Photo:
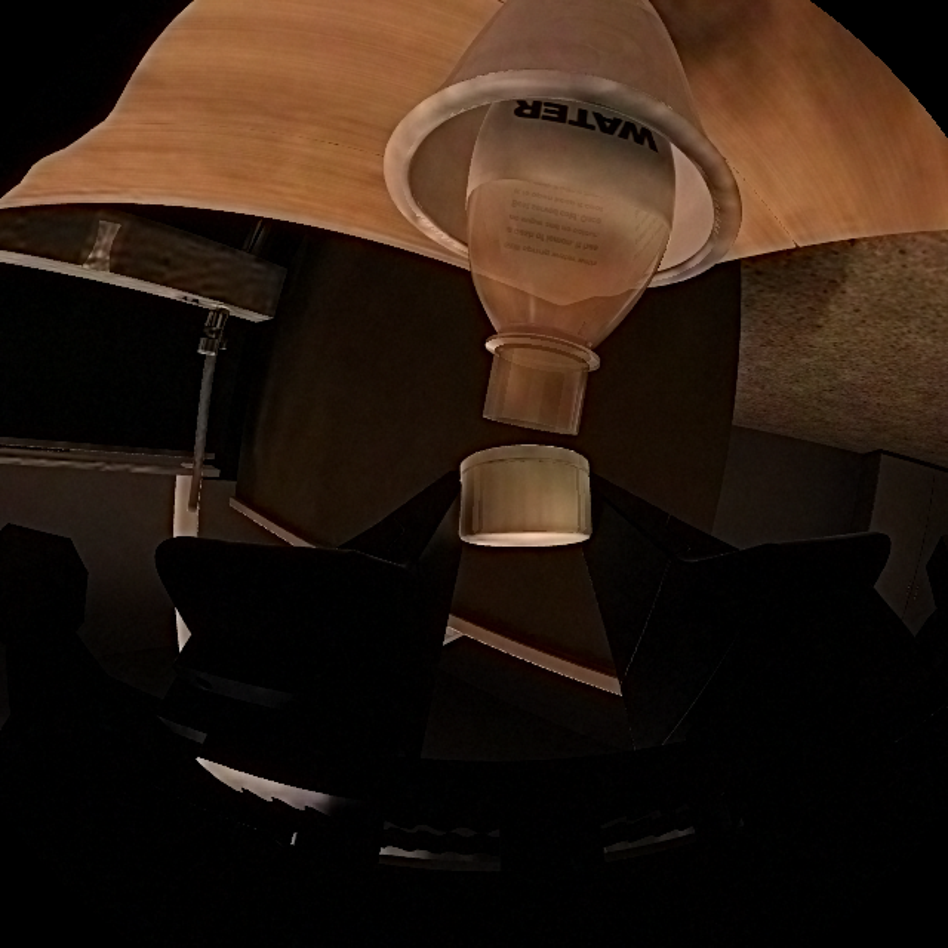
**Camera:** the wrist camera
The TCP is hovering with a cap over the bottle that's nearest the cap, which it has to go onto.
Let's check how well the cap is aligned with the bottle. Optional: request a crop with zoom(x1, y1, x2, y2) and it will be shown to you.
zoom(420, 410, 630, 620)
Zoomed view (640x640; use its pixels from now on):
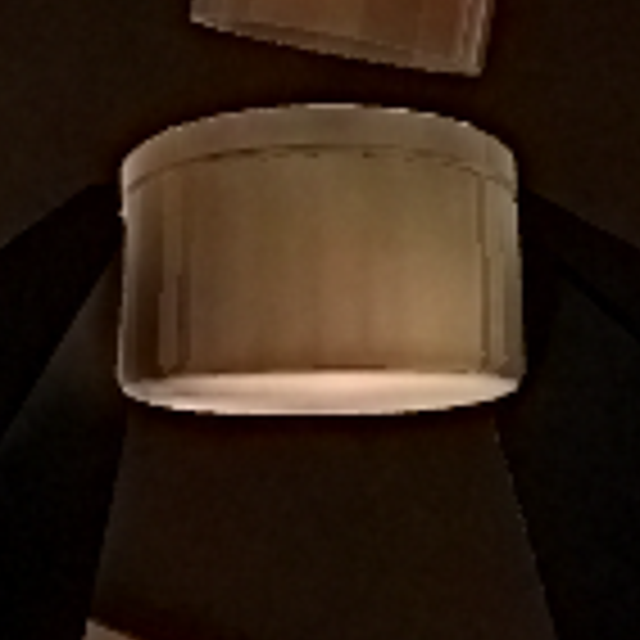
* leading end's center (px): [318, 169]
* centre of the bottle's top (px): [335, 46]
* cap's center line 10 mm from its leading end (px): [320, 287]
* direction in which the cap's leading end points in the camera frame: [0.02, -0.96, 0.27]
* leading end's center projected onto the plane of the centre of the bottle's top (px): [341, 46]
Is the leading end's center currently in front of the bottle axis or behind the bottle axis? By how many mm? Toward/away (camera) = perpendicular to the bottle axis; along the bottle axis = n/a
Can't tell exactly from this view: somewhere between 7.0 mm in front and 14.0 mm behind. I'd look again from closer, or from another side.
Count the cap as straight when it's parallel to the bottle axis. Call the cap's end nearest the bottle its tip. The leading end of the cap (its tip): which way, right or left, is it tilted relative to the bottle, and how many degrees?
Left, 12°
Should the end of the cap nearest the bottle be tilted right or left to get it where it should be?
right
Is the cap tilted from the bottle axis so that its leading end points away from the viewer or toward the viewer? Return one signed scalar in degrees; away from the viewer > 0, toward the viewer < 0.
19
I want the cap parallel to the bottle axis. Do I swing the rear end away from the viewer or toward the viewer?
away
